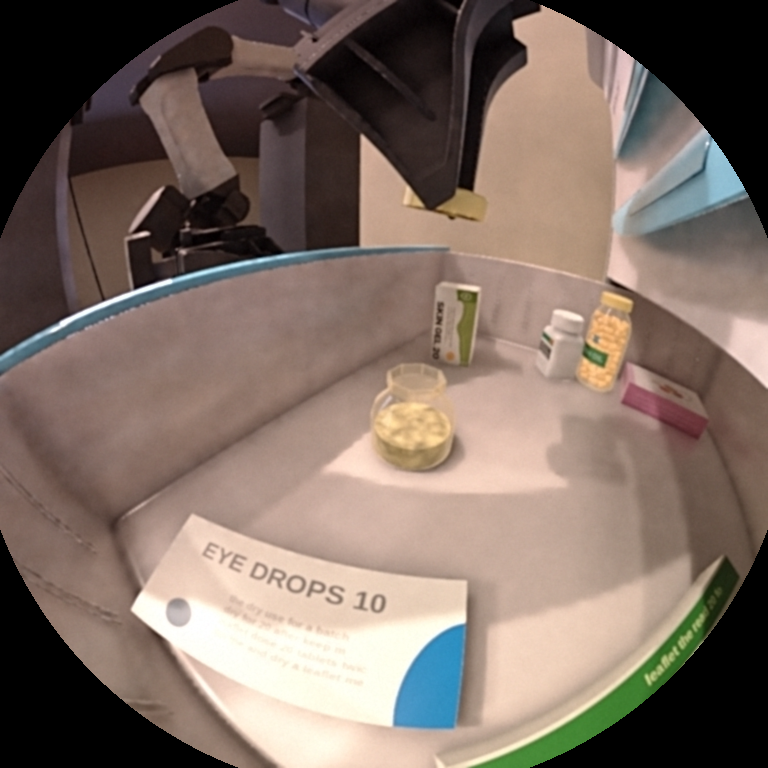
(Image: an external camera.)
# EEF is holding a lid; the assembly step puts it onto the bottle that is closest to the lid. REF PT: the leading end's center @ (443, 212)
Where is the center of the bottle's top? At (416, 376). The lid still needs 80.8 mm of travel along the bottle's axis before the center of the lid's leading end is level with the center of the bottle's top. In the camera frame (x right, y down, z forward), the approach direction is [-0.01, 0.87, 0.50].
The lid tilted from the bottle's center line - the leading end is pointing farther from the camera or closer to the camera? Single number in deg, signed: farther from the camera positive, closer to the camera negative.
2
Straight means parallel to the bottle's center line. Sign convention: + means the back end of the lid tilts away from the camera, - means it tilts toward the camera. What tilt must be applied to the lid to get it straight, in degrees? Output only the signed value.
+2
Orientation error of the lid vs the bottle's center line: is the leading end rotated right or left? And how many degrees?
left, 8°
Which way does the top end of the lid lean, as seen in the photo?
Right
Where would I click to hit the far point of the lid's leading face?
(442, 214)
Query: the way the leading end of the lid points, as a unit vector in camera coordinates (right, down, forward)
[-0.14, 0.83, 0.54]
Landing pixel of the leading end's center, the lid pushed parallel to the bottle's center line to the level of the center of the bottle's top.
(431, 376)
